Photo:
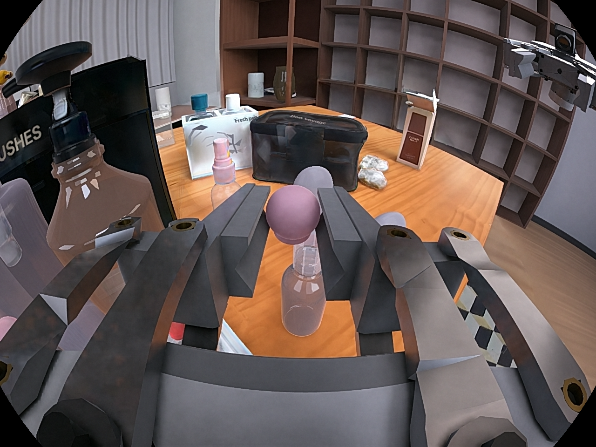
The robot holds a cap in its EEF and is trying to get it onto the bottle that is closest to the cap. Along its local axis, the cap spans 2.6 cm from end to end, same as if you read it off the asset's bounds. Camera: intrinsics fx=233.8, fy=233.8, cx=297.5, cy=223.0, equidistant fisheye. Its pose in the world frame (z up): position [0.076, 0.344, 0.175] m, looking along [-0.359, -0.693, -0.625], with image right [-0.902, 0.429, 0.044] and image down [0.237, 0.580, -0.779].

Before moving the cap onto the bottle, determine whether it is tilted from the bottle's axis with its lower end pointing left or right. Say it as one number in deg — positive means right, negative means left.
0

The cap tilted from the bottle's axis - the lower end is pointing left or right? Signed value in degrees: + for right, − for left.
0

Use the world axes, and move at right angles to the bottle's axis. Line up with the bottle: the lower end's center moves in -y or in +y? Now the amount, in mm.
+y, 4.1 mm

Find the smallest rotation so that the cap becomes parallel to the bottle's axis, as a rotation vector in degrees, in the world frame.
[11, -6, 0]

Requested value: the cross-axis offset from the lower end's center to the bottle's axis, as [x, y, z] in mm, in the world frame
[-8.8, 4.1, 0.0]

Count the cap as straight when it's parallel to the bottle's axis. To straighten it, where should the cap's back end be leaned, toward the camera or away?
It should be leaned away from the camera.

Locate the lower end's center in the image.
(292, 229)

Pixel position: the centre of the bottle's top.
(310, 237)

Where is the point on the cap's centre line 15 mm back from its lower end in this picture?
(293, 209)

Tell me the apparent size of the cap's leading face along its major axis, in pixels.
38 px

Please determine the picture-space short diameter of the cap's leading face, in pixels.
30 px

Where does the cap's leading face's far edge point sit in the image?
(293, 214)

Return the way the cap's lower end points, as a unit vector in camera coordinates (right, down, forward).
[-0.04, 0.62, 0.78]

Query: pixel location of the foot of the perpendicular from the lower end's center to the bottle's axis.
(311, 229)

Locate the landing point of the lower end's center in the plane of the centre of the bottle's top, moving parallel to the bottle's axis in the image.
(292, 237)

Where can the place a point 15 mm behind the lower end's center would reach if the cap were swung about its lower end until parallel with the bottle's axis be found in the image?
(293, 204)

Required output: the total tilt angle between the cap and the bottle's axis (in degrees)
13 degrees
